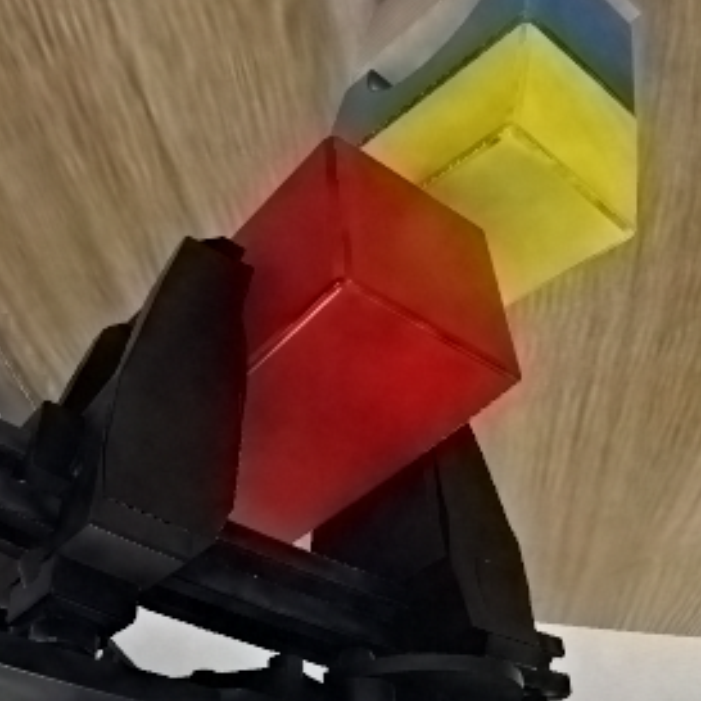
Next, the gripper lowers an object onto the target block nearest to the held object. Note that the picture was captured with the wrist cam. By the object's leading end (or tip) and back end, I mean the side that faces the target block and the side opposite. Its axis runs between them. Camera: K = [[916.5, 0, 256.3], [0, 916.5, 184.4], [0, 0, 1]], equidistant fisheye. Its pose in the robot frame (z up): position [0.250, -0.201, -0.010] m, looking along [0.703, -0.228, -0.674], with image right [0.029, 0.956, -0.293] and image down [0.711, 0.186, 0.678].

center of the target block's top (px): (441, 266)
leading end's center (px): (286, 303)
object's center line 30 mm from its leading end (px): (286, 453)
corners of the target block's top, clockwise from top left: (269, 287), (510, 120), (641, 238), (389, 370)
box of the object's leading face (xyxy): [108, 126, 487, 433]
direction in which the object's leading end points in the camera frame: [0.02, -0.59, 0.81]
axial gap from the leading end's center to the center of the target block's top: 14.0 mm
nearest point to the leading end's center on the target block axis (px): (427, 331)
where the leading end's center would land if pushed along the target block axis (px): (308, 241)

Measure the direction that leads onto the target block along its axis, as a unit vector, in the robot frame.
[0.00, 0.00, -1.00]

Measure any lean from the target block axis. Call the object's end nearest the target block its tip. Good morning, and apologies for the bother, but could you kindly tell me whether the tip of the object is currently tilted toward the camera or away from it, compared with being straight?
Away

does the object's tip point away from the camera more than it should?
yes

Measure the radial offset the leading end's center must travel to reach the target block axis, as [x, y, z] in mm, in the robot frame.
[-0.4, 23.0, 0.0]

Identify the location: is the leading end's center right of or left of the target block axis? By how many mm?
left, 22.8 mm

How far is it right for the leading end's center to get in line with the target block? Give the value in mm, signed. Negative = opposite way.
22.8

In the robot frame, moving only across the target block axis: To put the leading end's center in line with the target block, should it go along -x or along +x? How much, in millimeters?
-x, 0.4 mm

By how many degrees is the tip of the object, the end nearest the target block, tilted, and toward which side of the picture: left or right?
15° to the left

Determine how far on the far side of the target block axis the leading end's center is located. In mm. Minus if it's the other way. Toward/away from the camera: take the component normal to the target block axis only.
3.1

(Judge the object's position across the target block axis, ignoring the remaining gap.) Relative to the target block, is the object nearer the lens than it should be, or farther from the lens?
Farther
